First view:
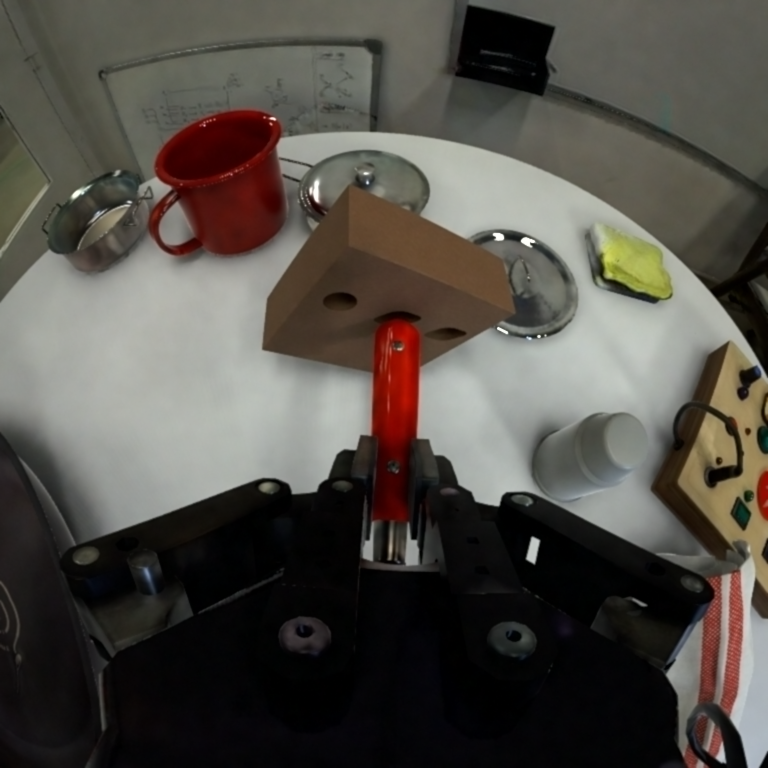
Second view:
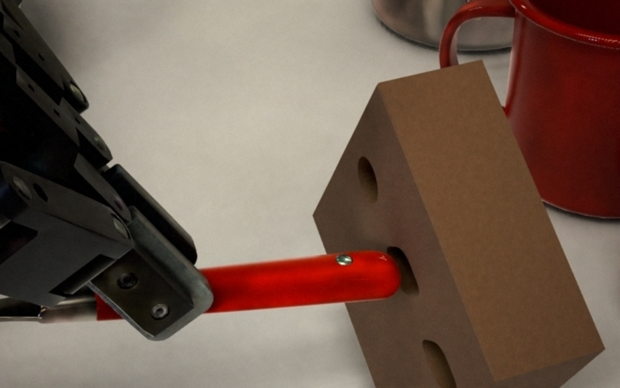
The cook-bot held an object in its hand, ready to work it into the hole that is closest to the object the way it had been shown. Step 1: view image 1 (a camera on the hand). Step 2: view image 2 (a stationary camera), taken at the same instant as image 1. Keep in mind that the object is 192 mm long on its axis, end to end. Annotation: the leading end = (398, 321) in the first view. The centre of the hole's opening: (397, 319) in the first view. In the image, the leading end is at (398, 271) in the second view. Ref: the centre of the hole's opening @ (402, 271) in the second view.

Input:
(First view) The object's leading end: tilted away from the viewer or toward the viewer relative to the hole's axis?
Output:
Away

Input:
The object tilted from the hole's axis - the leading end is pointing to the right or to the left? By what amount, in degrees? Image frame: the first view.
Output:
5° right
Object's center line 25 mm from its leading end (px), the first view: (396, 370)
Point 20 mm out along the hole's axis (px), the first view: (400, 359)
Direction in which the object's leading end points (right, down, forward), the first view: [0.05, -0.89, 0.45]
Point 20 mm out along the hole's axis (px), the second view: (337, 288)
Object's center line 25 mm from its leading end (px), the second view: (313, 281)
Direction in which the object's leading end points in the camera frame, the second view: [0.95, -0.09, 0.28]
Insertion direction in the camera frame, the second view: [0.93, -0.23, 0.30]
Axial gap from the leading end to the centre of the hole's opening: 1.4 mm
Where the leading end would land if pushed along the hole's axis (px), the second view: (402, 270)
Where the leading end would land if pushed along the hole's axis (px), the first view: (398, 318)

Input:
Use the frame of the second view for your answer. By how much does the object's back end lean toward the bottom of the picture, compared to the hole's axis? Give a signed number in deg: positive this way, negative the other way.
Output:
-8

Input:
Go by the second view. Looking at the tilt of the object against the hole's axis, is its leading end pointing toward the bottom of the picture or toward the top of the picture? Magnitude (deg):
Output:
8° down
